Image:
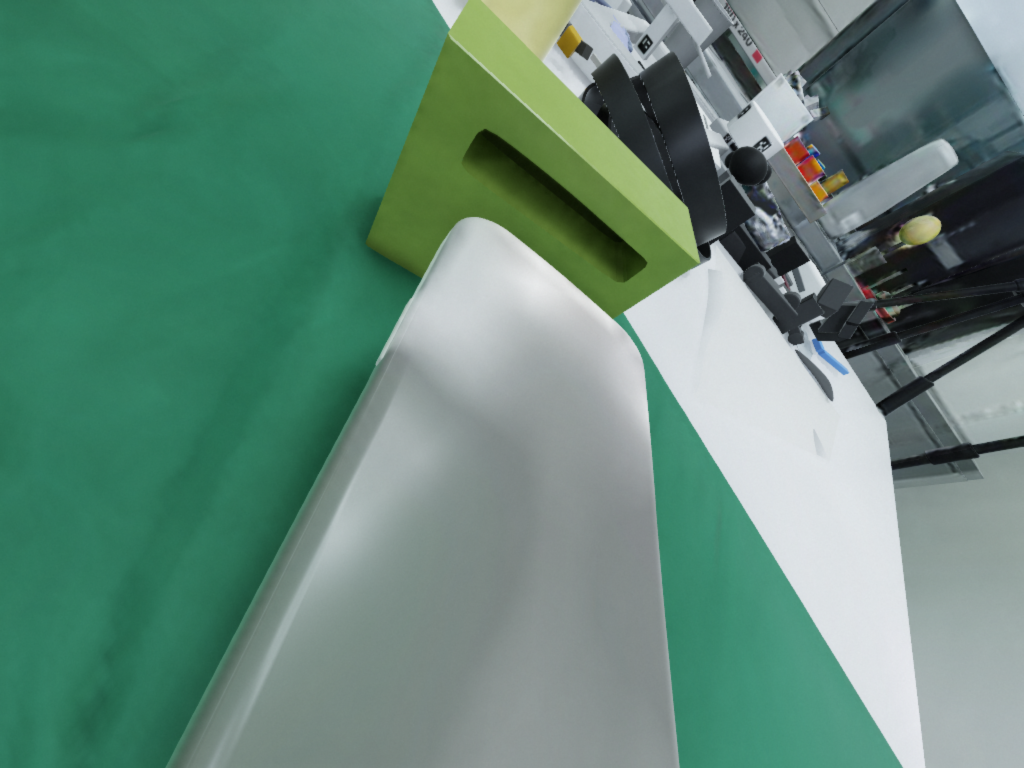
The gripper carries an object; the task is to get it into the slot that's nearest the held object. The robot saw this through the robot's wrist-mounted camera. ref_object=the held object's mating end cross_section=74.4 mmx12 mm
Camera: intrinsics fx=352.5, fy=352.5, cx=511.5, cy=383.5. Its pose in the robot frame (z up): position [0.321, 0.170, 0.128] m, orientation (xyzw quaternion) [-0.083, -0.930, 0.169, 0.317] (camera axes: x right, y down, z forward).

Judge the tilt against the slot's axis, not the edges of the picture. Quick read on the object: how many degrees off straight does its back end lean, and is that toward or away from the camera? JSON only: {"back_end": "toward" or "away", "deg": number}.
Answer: {"back_end": "toward", "deg": 7}
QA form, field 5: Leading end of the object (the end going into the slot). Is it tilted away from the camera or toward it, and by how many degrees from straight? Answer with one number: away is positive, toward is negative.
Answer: 7°
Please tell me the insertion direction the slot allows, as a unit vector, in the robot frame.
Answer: [-0.45, -0.89, 0.00]
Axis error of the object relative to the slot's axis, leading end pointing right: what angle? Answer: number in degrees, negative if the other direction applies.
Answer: 1
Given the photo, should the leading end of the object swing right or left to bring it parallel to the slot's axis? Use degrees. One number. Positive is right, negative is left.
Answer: -1
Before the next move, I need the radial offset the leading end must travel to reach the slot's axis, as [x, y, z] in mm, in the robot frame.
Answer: [0.6, -0.3, 1.7]
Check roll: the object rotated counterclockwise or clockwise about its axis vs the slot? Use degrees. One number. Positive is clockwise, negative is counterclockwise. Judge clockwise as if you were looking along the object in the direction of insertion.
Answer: 2
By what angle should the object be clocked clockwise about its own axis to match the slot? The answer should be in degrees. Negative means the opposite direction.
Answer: -2
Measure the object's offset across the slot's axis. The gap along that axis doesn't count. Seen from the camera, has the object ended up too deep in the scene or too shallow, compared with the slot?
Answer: Too deep
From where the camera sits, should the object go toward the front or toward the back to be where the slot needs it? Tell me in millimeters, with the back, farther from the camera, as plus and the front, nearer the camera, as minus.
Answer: -1.7 mm
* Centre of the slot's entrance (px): (564, 218)
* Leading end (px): (557, 289)
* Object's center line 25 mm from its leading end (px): (550, 346)
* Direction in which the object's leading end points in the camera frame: [0.15, -0.78, 0.61]
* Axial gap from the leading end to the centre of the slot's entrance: 34.5 mm
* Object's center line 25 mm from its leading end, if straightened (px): (552, 353)
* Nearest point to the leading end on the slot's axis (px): (559, 285)
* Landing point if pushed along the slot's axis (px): (562, 222)
